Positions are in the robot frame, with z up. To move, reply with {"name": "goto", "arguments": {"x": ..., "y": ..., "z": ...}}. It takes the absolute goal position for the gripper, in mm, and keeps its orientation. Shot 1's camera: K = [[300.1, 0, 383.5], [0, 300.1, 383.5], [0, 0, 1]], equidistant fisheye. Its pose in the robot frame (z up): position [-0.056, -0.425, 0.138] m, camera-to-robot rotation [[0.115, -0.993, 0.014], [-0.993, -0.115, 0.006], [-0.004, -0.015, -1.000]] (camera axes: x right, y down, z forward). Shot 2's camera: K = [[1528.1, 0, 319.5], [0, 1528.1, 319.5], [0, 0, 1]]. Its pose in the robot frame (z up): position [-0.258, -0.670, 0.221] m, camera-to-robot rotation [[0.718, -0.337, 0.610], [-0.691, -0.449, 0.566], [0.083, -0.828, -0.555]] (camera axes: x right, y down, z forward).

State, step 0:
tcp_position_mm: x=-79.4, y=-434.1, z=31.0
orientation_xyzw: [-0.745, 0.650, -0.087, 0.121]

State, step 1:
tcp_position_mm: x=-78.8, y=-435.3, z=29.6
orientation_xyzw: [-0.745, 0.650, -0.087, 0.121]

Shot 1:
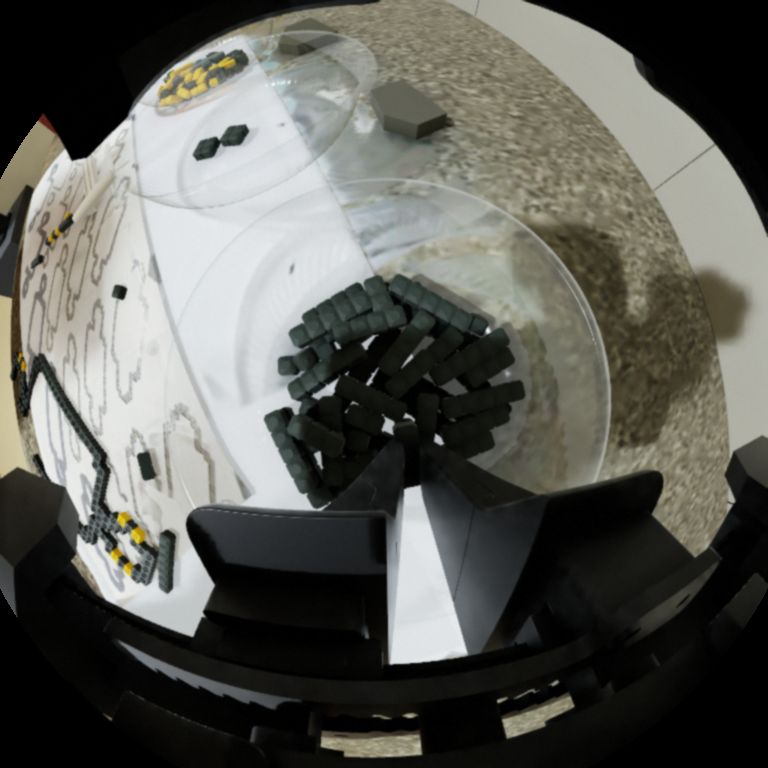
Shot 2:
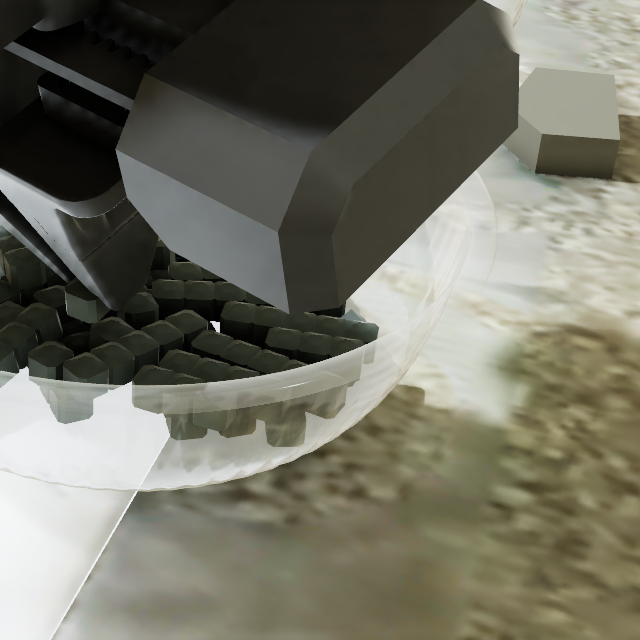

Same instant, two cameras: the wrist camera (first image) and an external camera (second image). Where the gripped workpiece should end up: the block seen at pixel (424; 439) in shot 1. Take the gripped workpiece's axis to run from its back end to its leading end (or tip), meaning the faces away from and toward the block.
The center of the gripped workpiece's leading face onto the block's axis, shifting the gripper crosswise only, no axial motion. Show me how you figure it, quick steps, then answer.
Now at x=-78.8, y=-435.3, z=29.6
Move by x=3.3, y=-7.0, z=0.0
x: -78.8 + 3.3 = -75.5
y: -435.3 - 7.0 = -442.3
z: 29.6 + 0.0 = 29.6
Answer: {"name": "goto", "arguments": {"x": -75.5, "y": -442.3, "z": 29.6}}
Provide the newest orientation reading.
[-0.745, 0.650, -0.087, 0.121]
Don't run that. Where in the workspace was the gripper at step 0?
x=-79.4, y=-434.1, z=31.0
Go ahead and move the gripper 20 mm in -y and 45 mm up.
{"name": "goto", "arguments": {"x": -78.8, "y": -455.3, "z": 74.6}}
